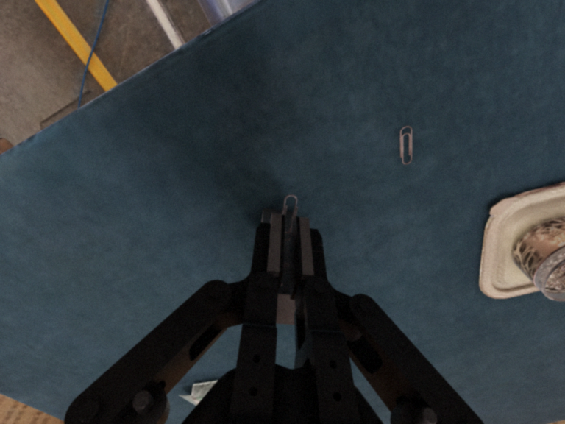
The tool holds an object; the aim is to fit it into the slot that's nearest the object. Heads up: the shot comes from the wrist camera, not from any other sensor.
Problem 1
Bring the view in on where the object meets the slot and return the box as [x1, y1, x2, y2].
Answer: [240, 180, 340, 280]
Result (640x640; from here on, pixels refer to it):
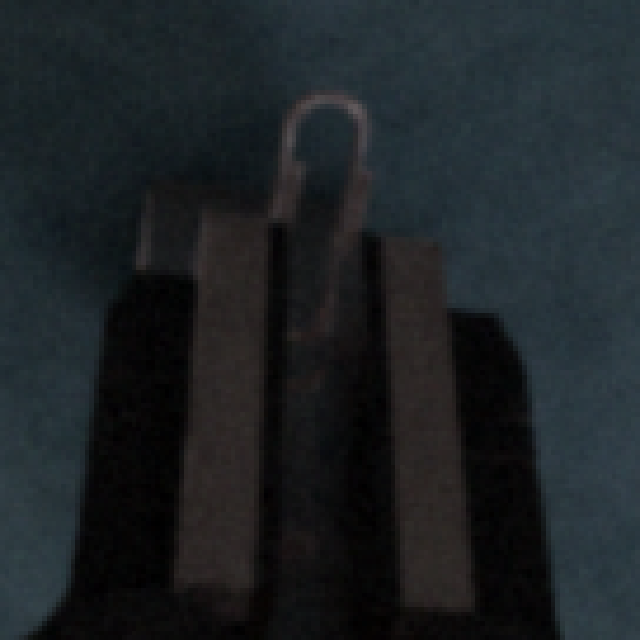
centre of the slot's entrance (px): x=253, y=540
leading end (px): x=286, y=393
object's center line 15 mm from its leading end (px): x=313, y=238
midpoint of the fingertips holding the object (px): x=301, y=362
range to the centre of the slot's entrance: 17.7 cm
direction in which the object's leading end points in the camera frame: [-0.15, 0.90, 0.42]
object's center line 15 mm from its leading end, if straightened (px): x=317, y=252
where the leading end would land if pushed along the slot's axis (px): x=250, y=555
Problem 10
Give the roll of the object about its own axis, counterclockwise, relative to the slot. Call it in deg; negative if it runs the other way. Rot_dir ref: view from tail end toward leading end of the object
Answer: +0.8
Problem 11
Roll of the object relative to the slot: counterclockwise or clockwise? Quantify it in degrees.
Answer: 0.8 degrees counterclockwise
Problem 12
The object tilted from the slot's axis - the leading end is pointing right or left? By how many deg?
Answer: 2.4 degrees right
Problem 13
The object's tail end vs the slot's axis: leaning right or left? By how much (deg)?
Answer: 2.4 degrees left
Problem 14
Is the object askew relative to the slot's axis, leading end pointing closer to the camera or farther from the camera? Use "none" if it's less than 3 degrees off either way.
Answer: closer
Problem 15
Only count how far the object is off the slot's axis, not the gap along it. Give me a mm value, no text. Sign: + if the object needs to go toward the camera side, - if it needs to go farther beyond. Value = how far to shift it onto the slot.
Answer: -2.1
